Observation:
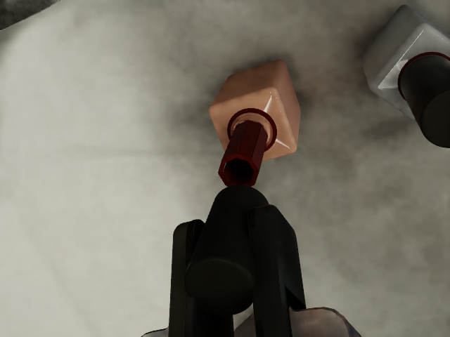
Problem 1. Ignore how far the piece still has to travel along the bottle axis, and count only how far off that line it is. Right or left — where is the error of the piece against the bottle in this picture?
Right

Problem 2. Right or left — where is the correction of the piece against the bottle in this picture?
Left

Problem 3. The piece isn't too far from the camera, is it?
Yes, it is.

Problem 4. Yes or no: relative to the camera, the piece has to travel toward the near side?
Yes

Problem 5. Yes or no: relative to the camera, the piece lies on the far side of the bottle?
Yes
